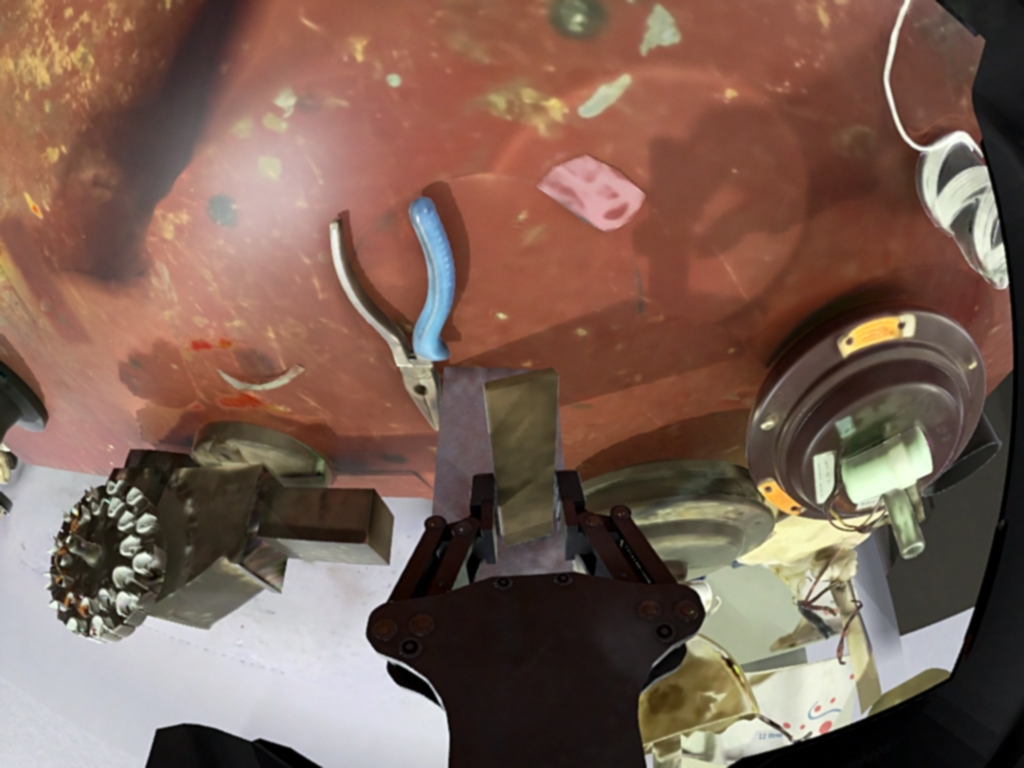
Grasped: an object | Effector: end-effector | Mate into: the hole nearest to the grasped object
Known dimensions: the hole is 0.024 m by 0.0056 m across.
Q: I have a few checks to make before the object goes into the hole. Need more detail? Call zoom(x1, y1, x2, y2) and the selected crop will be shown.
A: zoom(450, 410, 630, 590)
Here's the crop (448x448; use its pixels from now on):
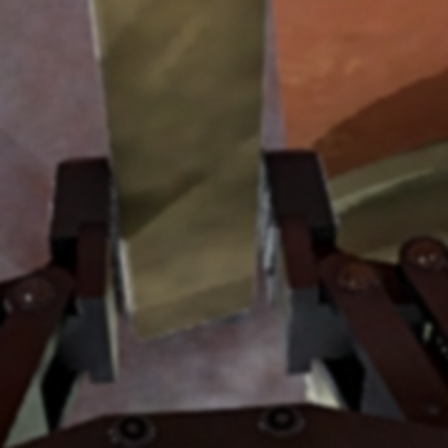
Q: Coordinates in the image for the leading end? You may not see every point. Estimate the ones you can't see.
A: (192,316)
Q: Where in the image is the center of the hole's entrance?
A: (187,310)
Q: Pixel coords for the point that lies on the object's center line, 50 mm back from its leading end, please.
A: (186,154)
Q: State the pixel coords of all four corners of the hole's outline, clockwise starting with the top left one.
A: (124,296), (248,296), (250,323), (124,324)
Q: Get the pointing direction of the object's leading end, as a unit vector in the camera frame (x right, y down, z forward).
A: [0.04, 0.75, 0.66]
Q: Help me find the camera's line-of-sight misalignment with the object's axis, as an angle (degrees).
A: 29 deg
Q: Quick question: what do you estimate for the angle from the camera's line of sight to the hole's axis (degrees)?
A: 20 deg
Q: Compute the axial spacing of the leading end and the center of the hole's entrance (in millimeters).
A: 9 mm
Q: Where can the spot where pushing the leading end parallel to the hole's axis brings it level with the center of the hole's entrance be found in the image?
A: (188,331)
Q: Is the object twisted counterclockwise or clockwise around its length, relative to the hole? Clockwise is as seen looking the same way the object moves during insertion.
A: Counterclockwise
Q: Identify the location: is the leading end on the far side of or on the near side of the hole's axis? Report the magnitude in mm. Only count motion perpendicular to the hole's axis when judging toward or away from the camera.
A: Near side, 4 mm
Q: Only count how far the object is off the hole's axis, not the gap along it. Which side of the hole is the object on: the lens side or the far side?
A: the lens side
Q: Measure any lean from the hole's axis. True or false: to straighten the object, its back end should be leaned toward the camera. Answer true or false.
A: true
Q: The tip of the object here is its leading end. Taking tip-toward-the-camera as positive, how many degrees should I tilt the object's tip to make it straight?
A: -8 degrees
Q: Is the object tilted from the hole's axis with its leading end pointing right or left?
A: Right
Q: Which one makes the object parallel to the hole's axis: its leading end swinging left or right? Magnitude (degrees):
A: Left, 9 deg
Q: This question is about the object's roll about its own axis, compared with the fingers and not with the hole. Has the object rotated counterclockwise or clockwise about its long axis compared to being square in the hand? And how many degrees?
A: Counterclockwise, 15 deg
